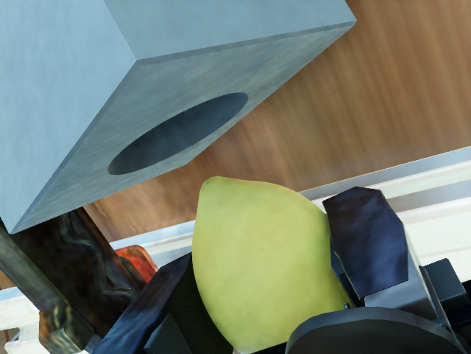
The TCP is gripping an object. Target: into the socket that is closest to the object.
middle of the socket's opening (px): (180, 135)
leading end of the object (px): (206, 179)
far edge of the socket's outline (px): (187, 148)
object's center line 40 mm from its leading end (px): (296, 301)
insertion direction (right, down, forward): [-0.49, -0.87, 0.08]
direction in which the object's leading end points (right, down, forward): [-0.59, -0.80, -0.09]
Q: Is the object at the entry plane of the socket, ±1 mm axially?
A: no
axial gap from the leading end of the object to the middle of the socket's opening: 12.4 mm
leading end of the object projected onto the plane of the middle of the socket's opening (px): (183, 137)
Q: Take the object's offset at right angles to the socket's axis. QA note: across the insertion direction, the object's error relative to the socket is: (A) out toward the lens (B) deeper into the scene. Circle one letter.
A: B
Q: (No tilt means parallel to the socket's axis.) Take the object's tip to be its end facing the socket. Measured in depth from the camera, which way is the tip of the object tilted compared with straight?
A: Toward the camera
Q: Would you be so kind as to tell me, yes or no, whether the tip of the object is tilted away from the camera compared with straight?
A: No
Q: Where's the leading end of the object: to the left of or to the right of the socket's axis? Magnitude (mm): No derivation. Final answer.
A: right, 0.4 mm
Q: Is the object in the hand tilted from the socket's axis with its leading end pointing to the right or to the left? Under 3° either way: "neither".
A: left
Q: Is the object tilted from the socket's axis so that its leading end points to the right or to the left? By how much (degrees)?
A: left, 7°
